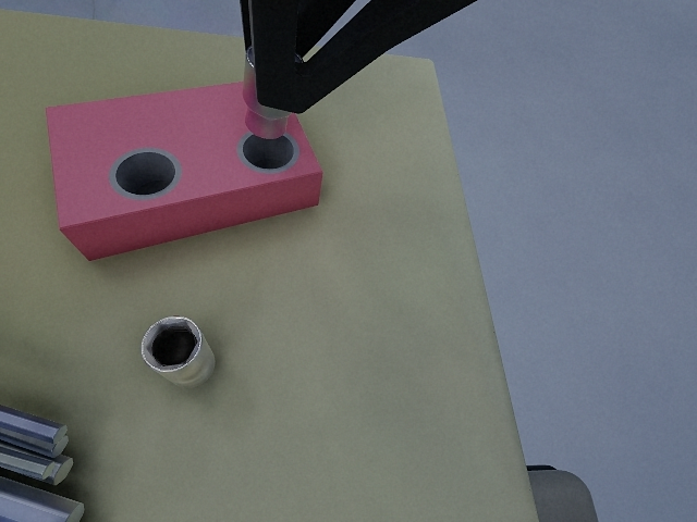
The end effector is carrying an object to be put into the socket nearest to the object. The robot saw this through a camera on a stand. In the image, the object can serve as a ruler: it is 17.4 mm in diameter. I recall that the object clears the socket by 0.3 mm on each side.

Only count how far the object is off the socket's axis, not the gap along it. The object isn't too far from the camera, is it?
Yes, it is.
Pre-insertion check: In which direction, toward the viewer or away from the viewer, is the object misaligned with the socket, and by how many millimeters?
Away from the viewer, 4.0 mm
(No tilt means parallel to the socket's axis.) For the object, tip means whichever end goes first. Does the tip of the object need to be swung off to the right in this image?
Yes.
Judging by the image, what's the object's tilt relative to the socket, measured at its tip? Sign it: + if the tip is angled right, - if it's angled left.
-9°
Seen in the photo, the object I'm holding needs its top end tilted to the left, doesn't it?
Yes
